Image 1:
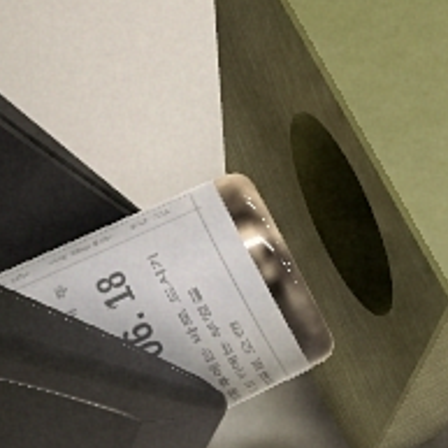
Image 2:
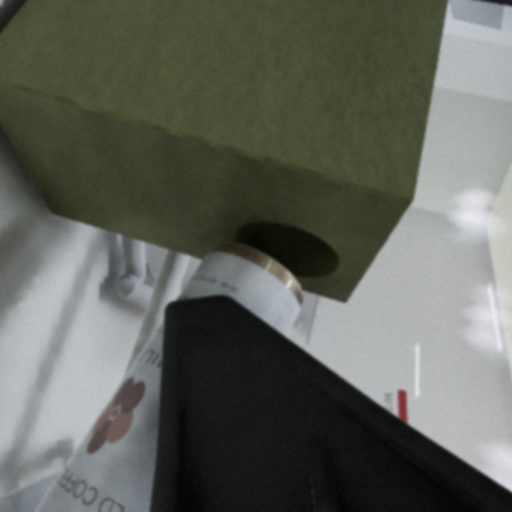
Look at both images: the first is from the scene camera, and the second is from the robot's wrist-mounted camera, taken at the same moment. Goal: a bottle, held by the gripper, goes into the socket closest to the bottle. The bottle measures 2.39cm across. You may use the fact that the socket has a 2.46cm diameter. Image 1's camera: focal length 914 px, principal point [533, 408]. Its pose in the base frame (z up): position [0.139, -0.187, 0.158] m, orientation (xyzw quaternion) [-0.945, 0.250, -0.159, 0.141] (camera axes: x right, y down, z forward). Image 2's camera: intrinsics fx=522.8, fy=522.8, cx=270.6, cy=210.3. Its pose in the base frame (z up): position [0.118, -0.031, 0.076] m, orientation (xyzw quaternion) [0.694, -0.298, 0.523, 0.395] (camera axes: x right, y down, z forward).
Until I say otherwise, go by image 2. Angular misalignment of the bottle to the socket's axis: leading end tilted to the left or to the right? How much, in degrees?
12° right
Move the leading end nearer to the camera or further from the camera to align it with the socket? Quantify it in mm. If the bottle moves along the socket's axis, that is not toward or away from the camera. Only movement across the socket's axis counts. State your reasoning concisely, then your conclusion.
Image 2: leading end at [258, 272], socket at [286, 251]
Image 1: leading end at [293, 262], socket at [340, 218]
Let g be the gap along the axis, d the offset away from image 2's camera, and s the offset to the right in image 2
s ≈ -4.4 mm
In image 2 it looks 6.2 mm out along the axis: 0.9 g + 0.43 d + 0.01 s = 6.2
In image 1 it looks 2.8 mm across the axis (down is positive): 0.93 d - 0.35 s = 2.8
Solving: g = 6.3 mm, d = 1.4 mm
=> 1.4 mm nearer
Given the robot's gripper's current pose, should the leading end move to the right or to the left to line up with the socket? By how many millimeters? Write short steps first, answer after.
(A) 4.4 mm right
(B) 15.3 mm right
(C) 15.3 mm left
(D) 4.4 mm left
Leading end at [258, 272], socket at [286, 251]
Gap along the axis ≈ 6.2 mm
Pushed straight in, it lands at [266, 248]
Its miss has a component of 19.4 px to the left
Scale that way ≈ 4.41 px/mm
Offset = 19.4 / 4.41 = 4.4 mm
=> A
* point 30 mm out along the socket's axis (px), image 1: [78, 319]
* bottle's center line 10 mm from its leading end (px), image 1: [214, 299]
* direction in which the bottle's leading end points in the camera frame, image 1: [0.87, -0.46, 0.17]
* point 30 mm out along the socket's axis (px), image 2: [246, 383]
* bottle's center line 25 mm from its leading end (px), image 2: [199, 372]
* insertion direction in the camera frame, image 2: [0.28, -0.83, 0.49]
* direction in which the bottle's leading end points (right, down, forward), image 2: [0.46, -0.74, 0.49]
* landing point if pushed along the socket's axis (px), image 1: [341, 243]
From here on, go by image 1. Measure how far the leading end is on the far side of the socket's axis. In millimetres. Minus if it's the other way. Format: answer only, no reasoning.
3.7
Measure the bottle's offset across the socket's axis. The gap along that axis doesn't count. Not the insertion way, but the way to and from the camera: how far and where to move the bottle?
3.7 mm closer to the camera
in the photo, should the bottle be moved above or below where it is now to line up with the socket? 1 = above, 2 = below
1
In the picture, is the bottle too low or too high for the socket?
It's too low in the picture.
